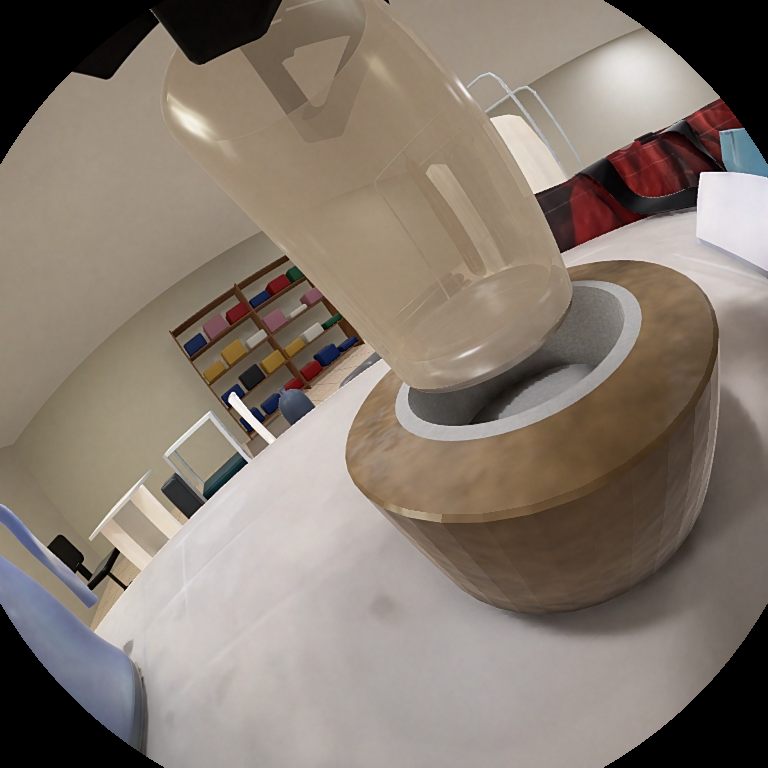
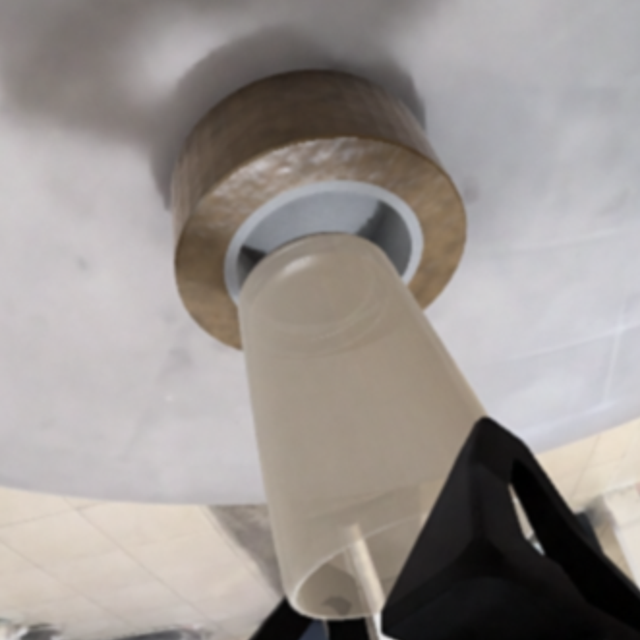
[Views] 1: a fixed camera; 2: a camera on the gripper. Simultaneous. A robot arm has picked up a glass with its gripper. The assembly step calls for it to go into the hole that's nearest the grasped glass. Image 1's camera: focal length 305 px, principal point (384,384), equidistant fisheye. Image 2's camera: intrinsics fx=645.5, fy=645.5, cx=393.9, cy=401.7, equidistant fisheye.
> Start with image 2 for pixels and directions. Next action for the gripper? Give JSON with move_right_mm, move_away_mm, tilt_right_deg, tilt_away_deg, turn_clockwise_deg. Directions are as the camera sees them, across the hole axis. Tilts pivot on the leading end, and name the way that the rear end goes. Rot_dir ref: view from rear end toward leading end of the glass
{"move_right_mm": 5.8, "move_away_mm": -9.3, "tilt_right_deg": -4, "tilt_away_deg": 0, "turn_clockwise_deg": 0}
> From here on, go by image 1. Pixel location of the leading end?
(486,331)
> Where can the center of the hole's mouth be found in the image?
(508,341)
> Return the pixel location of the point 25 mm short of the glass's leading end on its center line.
(437,253)
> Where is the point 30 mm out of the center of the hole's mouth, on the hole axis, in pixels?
(447,231)
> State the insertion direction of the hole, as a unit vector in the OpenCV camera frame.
[0.55, 0.78, 0.30]
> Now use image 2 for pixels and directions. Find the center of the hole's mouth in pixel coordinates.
(325,263)
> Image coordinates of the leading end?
(315,290)
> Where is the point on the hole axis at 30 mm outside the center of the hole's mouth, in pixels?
(345,330)
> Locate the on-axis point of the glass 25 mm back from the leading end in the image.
(335,345)
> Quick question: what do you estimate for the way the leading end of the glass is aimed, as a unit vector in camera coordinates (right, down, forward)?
[-0.33, -0.78, 0.53]
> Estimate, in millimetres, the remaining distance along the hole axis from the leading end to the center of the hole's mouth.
1.5 mm
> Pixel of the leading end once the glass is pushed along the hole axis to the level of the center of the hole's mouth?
(314,287)
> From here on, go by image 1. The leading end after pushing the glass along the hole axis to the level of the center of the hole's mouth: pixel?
(489,335)
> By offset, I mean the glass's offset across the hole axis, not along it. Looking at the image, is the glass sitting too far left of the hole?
Yes
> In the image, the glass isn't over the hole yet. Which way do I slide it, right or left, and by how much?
Right, 4.0 mm
